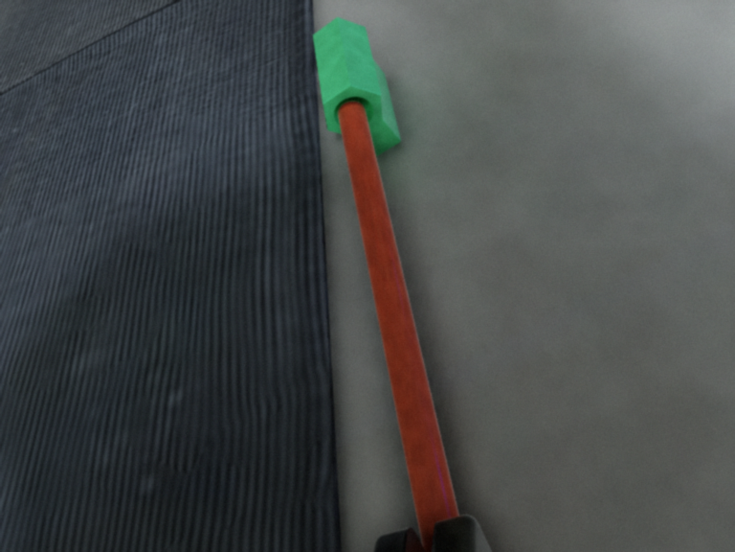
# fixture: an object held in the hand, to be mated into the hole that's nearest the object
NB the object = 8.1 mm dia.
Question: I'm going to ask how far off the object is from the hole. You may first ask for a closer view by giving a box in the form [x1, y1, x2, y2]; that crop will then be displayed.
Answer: [280, 70, 400, 190]
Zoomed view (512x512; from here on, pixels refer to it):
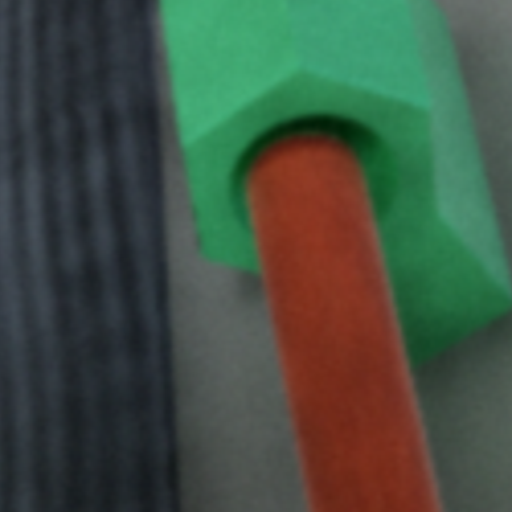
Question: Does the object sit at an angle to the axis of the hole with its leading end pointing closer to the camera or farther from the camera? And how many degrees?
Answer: Closer, 4°
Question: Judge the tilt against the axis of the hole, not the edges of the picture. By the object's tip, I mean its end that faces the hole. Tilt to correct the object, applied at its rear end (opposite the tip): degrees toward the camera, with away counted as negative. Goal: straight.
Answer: 4°
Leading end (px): (303, 175)
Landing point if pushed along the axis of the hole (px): (301, 165)
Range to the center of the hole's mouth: 19.1 cm
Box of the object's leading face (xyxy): [244, 128, 361, 220]
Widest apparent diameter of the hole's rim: 171 px
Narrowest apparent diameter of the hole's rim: 136 px
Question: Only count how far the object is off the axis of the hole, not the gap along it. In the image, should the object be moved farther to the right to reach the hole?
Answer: Yes
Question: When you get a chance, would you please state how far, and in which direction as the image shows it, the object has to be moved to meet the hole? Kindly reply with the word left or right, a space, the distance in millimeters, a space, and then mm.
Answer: right 0.6 mm
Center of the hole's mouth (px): (314, 185)
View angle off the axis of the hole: 39°
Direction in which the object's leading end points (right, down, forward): [-0.16, -0.83, 0.53]
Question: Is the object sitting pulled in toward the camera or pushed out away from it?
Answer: Pulled in toward the camera, 1.9 mm.
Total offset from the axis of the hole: 2.0 mm
